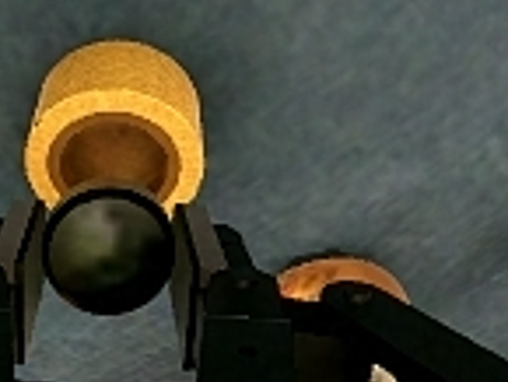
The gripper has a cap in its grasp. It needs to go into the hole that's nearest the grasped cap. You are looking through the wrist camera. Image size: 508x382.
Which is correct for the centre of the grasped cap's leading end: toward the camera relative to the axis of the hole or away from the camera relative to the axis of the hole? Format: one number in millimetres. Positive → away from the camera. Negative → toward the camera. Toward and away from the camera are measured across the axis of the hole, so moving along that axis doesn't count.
-9.1
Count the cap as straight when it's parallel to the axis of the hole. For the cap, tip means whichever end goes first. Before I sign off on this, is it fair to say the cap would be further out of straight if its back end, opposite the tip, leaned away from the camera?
No
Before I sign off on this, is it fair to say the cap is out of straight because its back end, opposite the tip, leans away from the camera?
No
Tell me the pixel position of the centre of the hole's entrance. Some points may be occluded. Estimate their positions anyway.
(113, 167)
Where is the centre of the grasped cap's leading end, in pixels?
(108, 237)
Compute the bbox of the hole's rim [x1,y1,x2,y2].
[59, 122, 168, 209]
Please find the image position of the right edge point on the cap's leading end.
(171, 242)
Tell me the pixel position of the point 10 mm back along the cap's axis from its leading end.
(107, 248)
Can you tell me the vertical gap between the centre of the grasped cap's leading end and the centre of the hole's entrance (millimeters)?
40.3
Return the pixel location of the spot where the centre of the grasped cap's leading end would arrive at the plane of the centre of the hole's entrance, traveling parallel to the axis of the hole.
(117, 142)
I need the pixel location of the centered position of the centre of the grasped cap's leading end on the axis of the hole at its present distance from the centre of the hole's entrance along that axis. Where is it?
(104, 264)
